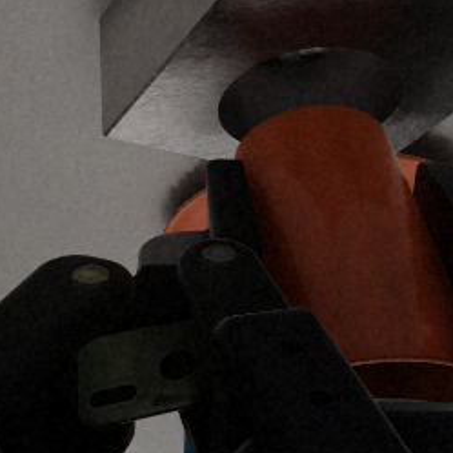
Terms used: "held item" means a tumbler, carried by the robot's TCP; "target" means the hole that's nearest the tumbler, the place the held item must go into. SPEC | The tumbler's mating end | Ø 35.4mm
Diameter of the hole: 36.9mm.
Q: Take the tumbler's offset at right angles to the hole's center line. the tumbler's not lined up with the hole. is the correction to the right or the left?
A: to the right

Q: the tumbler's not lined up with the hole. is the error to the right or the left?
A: to the left

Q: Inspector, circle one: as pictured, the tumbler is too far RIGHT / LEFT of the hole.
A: Left

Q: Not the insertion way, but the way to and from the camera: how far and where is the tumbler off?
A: 3.2 mm too far from the camera

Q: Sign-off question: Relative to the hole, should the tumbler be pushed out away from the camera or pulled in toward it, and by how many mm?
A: In toward the camera, 3.2 mm

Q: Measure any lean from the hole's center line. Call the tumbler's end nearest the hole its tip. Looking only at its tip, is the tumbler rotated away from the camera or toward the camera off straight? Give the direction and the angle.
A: Away from the camera, 6°
